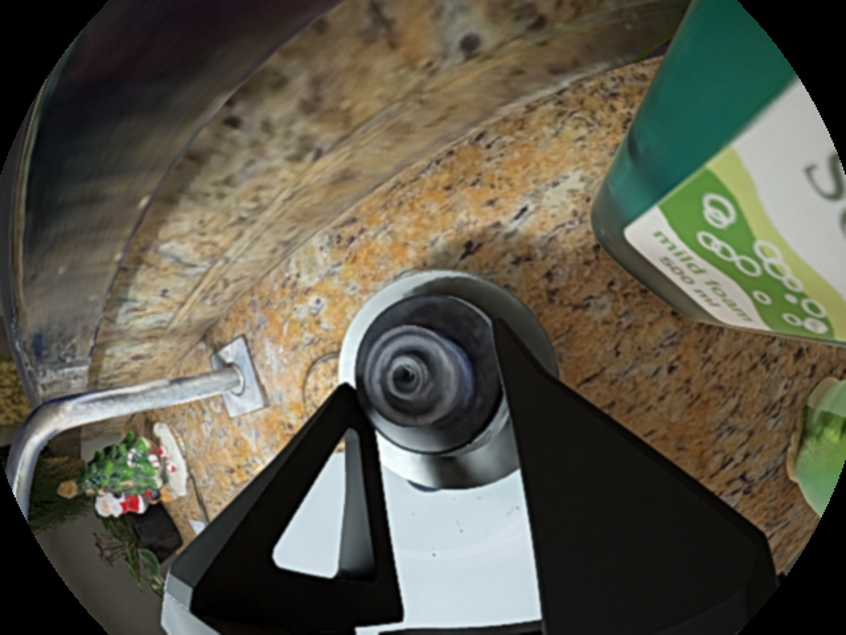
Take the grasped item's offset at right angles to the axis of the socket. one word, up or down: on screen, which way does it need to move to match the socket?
down
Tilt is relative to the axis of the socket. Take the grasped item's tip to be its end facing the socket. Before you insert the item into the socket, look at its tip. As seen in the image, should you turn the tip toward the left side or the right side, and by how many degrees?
The left side, 4 degrees
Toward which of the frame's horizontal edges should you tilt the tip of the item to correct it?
Toward the top edge
